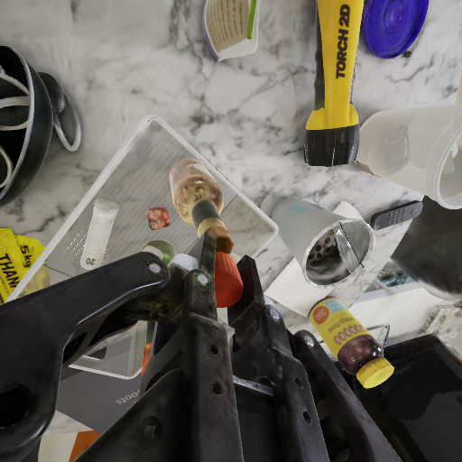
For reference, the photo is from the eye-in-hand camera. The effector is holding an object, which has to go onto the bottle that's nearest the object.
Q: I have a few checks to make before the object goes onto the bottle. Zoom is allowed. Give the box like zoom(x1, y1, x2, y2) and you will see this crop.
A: zoom(170, 220, 270, 320)
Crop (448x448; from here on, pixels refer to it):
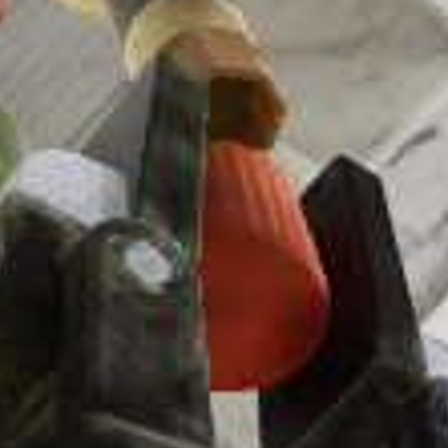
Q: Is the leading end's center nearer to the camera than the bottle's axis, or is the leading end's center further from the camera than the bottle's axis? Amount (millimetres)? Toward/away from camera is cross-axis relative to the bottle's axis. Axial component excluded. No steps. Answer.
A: 0.1 mm further
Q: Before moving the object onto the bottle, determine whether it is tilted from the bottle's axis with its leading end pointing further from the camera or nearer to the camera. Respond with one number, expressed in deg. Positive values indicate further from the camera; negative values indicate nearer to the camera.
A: +5.8
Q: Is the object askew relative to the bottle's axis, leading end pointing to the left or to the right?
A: right
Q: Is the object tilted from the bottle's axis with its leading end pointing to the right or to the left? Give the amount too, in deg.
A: 7.3 deg right
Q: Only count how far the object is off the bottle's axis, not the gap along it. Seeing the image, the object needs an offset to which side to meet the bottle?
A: The right
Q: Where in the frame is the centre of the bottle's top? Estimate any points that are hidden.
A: (223, 122)
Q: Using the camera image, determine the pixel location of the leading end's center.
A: (211, 218)
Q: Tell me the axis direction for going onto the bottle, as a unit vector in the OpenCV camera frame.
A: [-0.27, -0.46, 0.85]
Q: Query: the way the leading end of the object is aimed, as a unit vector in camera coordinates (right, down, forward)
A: [-0.12, -0.42, 0.90]
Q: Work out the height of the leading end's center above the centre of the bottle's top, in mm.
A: 19.0
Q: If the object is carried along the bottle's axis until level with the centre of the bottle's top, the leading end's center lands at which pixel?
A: (183, 139)
